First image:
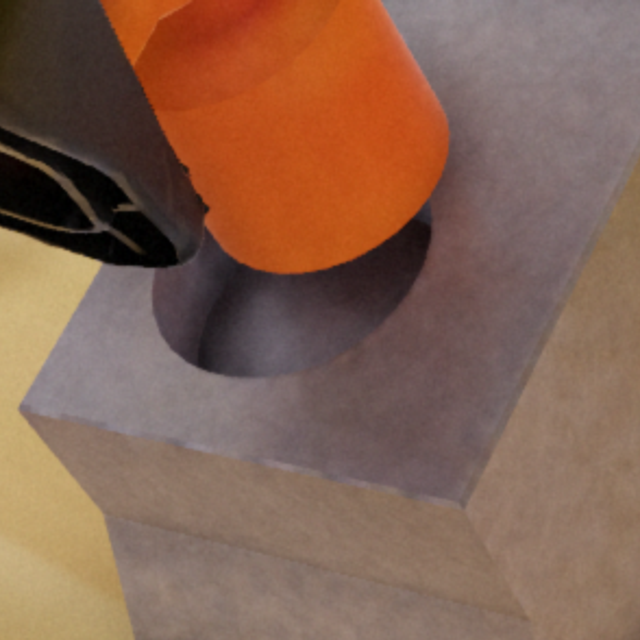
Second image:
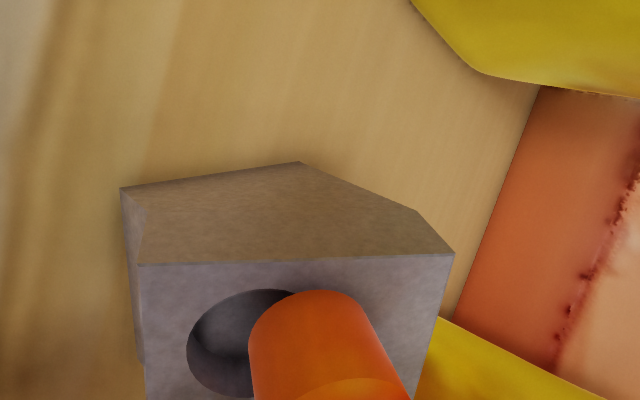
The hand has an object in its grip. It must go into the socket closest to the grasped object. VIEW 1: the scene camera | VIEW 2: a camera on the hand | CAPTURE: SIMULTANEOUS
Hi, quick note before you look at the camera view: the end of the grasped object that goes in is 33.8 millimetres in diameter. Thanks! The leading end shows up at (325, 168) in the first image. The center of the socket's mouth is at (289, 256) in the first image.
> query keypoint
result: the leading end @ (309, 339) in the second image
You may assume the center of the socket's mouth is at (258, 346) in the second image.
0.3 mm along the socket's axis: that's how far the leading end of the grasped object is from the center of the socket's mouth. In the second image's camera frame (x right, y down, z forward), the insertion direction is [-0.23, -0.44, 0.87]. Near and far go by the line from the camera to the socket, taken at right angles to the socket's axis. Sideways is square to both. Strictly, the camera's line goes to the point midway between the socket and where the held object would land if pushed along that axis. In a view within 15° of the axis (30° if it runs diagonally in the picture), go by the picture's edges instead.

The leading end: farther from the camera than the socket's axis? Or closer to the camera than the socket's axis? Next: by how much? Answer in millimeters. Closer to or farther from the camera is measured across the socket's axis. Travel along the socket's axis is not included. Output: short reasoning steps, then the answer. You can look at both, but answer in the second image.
The second image: leading end at (309, 339), socket at (258, 346)
The first image: leading end at (325, 168), socket at (289, 256)
Let g be the gap along the axis, d the offset away from the second image's camera, and s the offset to the right in the second image
s ≈ 13.5 mm
In the second image it looks 0.9 mm out along the axis: 0.7 g + 0.71 d - 0.05 s = 0.9
In the first image it looks 7.0 mm out along the axis: 0.72 g - 0.42 d + 0.56 s = 7.0
Solving: g = 0.3 mm, d = 1.9 mm
Final answer: farther, 1.9 mm
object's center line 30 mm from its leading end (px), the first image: (231, 4)
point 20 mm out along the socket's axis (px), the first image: (224, 152)
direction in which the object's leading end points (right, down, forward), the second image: [-0.23, -0.44, 0.87]
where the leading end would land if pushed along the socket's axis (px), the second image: (309, 338)
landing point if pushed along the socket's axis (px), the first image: (326, 170)
